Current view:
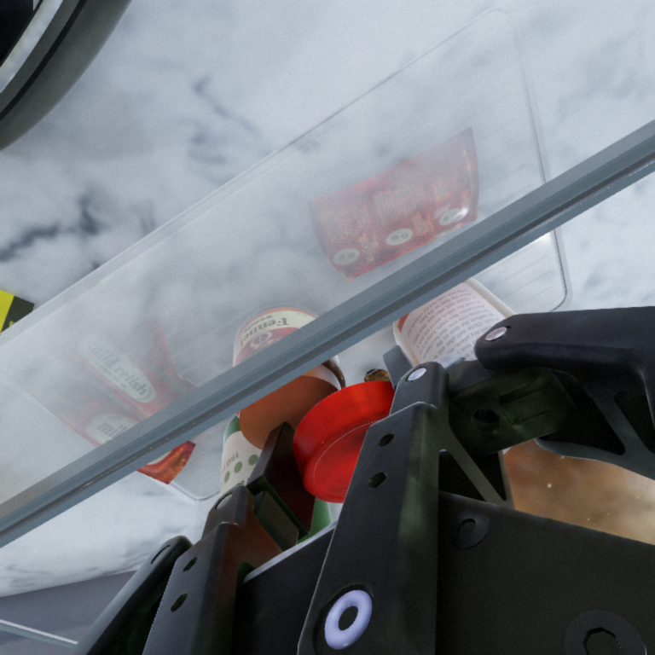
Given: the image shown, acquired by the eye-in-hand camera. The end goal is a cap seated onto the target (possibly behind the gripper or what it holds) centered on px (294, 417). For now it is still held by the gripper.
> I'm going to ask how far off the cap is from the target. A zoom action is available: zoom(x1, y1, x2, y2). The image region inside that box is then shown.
zoom(150, 270, 510, 630)
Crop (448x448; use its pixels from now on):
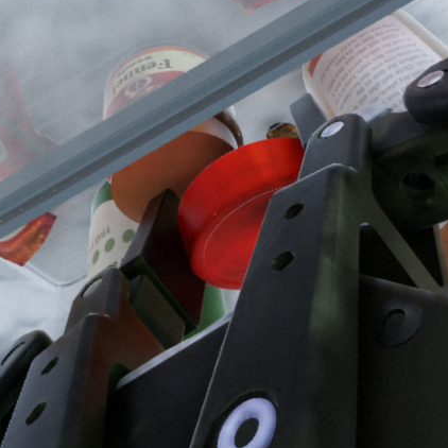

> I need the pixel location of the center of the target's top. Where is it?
[179, 183]

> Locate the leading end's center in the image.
[257, 198]

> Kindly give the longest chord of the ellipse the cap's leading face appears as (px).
165 px

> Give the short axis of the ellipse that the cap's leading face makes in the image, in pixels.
99 px

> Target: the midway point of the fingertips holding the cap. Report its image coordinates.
[247, 171]

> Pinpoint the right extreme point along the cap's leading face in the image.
[332, 171]

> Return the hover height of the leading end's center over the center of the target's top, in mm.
15.0 mm

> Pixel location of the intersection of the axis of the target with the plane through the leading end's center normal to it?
[185, 223]

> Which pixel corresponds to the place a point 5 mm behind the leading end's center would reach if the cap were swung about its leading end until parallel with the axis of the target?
[262, 212]

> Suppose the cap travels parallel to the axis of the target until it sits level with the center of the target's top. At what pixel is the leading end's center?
[244, 160]

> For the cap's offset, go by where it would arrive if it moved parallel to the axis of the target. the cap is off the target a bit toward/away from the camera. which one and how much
toward, 2.2 mm

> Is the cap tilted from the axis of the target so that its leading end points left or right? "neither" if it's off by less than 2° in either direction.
Left

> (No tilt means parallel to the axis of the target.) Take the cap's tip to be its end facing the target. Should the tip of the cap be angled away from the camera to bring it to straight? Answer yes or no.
yes

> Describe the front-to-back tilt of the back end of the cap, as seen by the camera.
Leaning away from the camera

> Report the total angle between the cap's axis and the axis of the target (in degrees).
8°
